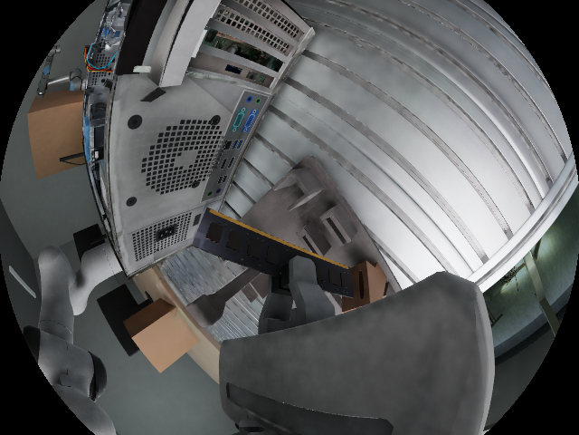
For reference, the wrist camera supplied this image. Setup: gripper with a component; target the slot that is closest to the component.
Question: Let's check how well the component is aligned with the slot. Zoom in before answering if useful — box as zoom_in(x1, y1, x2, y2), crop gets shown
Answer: zoom_in(210, 180, 380, 350)
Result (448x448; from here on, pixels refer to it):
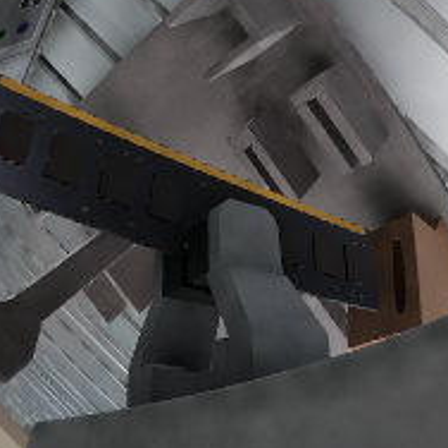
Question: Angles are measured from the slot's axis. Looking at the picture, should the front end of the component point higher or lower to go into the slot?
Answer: lower
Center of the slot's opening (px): (399, 273)
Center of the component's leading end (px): (373, 269)
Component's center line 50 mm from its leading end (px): (255, 231)
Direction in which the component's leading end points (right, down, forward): [0.84, 0.39, 0.38]
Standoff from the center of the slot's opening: 15.4 mm
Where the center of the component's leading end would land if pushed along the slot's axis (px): (397, 285)
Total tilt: 10°
